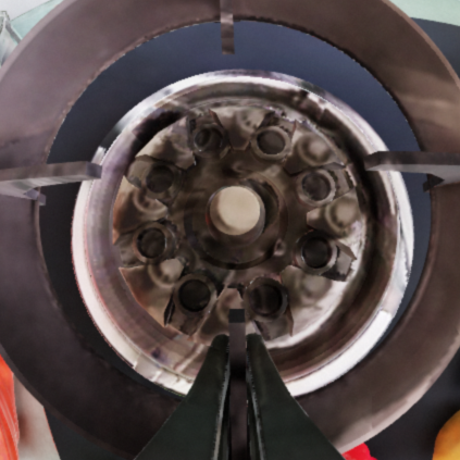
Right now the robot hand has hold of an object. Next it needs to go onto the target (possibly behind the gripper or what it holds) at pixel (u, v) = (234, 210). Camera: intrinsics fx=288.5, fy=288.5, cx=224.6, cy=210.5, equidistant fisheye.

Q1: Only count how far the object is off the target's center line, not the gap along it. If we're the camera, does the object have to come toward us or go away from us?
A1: toward us
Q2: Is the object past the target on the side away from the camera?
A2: Yes
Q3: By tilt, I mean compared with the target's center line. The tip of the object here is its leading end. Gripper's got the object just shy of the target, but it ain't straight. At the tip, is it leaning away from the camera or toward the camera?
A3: Away
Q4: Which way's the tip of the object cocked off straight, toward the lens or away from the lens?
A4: Away
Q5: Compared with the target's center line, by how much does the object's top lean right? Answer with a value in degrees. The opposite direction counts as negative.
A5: 1
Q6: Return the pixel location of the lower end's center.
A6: (234, 192)
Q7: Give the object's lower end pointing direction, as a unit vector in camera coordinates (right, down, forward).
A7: [0.04, 0.15, 0.99]
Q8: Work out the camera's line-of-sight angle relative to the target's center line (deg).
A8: 15°
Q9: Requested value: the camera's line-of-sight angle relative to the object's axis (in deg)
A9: 13°
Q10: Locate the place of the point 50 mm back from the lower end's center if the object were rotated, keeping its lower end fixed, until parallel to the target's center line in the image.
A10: (228, 141)
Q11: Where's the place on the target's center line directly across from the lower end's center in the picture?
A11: (233, 201)
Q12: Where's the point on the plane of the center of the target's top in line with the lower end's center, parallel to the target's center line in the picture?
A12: (234, 201)
